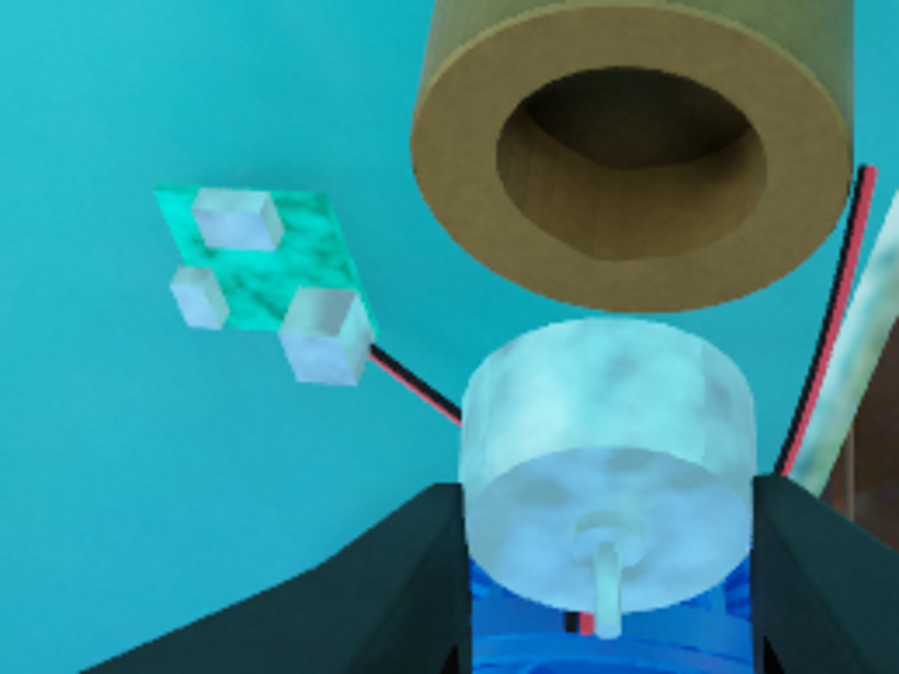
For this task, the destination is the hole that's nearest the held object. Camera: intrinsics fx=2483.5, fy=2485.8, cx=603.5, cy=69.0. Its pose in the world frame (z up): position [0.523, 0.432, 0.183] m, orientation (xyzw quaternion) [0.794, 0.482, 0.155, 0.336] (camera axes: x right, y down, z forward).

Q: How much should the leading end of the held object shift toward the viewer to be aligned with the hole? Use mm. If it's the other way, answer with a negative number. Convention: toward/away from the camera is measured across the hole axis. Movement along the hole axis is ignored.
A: 0.3

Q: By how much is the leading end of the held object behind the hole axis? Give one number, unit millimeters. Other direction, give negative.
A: 0.3
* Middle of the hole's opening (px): (630, 169)
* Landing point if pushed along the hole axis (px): (631, 171)

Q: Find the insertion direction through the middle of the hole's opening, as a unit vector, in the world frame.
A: [0.00, 0.00, -1.00]

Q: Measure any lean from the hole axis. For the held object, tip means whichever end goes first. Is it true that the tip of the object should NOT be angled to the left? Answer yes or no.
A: yes

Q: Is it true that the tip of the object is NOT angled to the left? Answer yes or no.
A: no

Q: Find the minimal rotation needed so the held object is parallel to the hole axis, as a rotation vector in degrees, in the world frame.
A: [3, -3, 0]
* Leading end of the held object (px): (608, 411)
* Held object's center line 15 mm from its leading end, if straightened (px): (593, 562)
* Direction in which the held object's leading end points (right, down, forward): [0.00, -0.70, 0.72]
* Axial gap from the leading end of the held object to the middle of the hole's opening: 27.6 mm

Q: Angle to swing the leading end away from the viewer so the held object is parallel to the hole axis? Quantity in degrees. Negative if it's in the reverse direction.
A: 0.8
